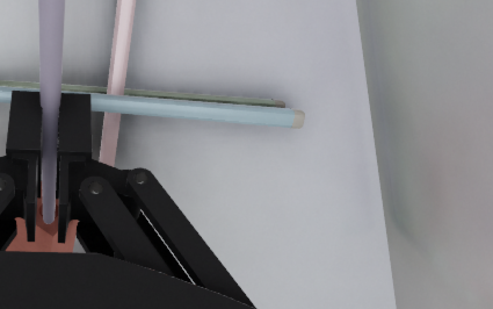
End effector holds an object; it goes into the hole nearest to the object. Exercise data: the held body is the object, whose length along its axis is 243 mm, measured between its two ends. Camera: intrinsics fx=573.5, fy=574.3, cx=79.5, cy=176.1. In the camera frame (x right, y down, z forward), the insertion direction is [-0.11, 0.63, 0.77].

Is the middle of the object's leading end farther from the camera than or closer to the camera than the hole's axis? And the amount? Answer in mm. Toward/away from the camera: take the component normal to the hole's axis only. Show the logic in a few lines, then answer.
Leading end at x=48, y=220, hole at x=49, y=210
Gap along the axis ≈ 2.1 mm
Pushed straight in, it lands at x=48, y=224
Its miss has a component of 14.1 px closer to the camera
Scale that way ≈ 2.61 px/mm
Offset = 14.1 / 2.61 = 5.4 mm
So: closer, 5.4 mm
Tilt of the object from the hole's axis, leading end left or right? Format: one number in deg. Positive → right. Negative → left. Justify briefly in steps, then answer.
Leading end at x=48, y=220
50 mm back along its center line: x=50, y=102
If it were straight, that would be at x=63, y=102
The difference has a component of 13.2 px left
At about 4.15 px/mm, that's 13.2 / 4.15 = 3.2 mm
Its back end leans asin(3.2 / 50) = 4° that way, so its leading end points right
So: 4
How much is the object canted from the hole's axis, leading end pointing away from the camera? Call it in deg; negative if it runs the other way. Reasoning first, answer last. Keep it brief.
If it were straight, the object would be seen about 35° from end-on
It's seen about 35° from end-on
Its back end leans 35 - 35 = 0°
So: 0
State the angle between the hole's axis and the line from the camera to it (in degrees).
36°
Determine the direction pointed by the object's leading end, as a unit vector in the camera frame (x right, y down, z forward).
[-0.05, 0.63, 0.78]
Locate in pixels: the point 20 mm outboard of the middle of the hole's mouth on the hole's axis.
x=54, y=170
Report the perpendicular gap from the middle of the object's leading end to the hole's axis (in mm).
5.4 mm
